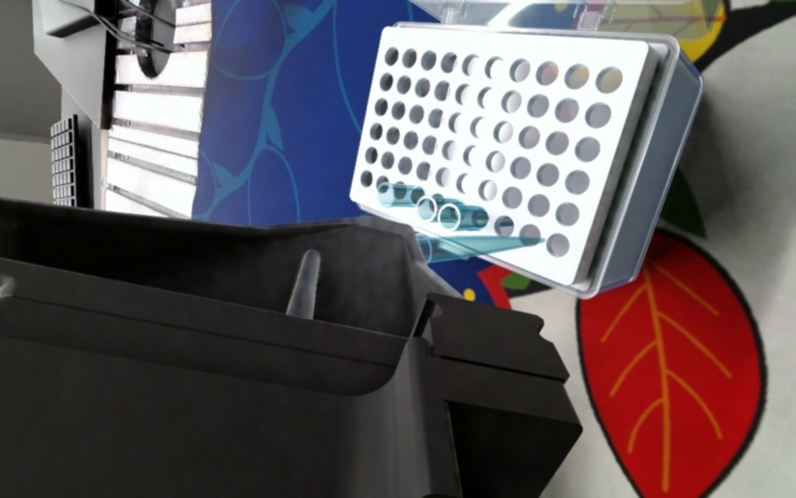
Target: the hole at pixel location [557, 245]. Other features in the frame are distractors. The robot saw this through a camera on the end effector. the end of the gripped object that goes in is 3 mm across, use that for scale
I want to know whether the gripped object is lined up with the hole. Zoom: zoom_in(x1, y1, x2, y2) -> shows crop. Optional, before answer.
zoom_in(490, 170, 610, 290)
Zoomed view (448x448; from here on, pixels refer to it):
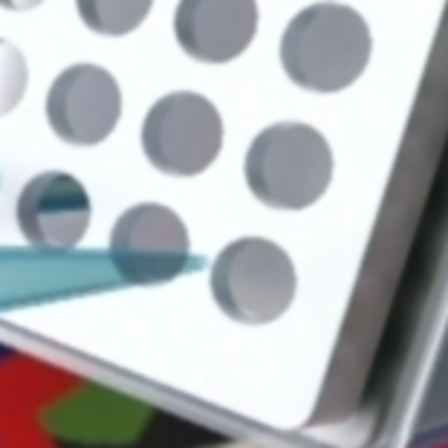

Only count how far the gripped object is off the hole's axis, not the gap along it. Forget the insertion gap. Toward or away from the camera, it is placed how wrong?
Too far away from the camera

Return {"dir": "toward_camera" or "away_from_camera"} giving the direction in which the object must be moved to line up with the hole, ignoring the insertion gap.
{"dir": "toward_camera"}

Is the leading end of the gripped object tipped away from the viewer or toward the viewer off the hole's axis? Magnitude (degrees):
12° toward

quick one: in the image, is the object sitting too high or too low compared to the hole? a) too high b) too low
a
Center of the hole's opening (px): [252, 281]
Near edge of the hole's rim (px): [296, 278]
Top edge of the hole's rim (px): [250, 236]
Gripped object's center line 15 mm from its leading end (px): [90, 271]
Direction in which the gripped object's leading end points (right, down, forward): [0.81, -0.06, 0.58]
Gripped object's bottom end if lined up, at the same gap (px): [240, 282]
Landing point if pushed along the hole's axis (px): [216, 261]
